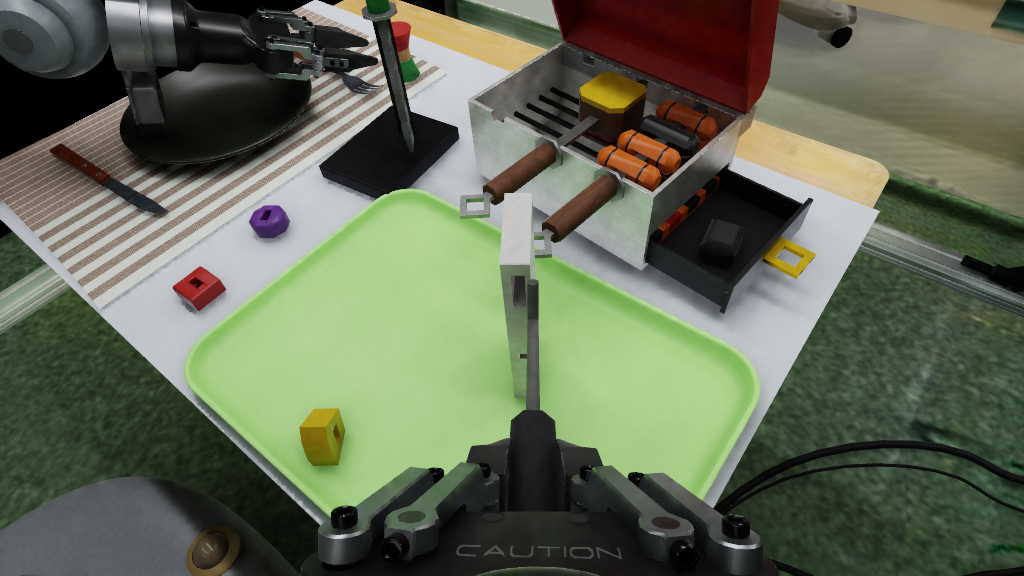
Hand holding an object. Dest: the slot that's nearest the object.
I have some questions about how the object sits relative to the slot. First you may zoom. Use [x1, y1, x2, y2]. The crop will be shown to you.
[410, 190, 740, 520]
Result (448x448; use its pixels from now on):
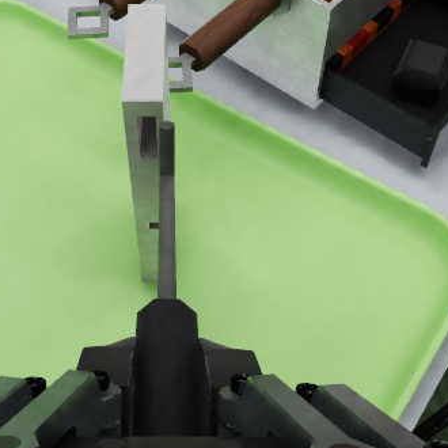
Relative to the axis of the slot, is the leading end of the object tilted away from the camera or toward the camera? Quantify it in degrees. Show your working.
If it were straight, the object would be seen about 52° from end-on
It's seen about 28° from end-on
Its back end leans 52 - 28 = 24° toward the camera, so its leading end points away from the camera
So: Away, 24°
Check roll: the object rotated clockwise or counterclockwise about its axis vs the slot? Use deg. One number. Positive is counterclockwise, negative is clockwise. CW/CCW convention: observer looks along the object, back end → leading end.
-1
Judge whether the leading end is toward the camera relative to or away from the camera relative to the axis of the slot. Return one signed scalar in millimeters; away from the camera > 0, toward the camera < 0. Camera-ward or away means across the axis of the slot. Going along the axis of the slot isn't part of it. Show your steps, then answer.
Leading end at (166, 151), slot at (147, 138)
Gap along the axis ≈ 14.3 mm
Pushed straight in, it lands at (167, 123)
Its miss has a component of 15.4 px toward the camera
Scale that way ≈ 1.54 px/mm
Offset = 15.4 / 1.54 = 10.0 mm
So: -10.0
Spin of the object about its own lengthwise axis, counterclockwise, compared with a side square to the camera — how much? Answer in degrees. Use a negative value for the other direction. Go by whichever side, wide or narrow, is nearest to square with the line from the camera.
0
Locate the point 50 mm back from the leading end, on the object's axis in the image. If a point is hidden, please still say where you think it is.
(166, 219)
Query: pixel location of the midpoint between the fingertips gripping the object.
(166, 347)
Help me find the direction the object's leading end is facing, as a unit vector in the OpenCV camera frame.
[0.03, -0.44, 0.90]
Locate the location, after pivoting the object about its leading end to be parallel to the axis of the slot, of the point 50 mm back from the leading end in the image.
(164, 262)
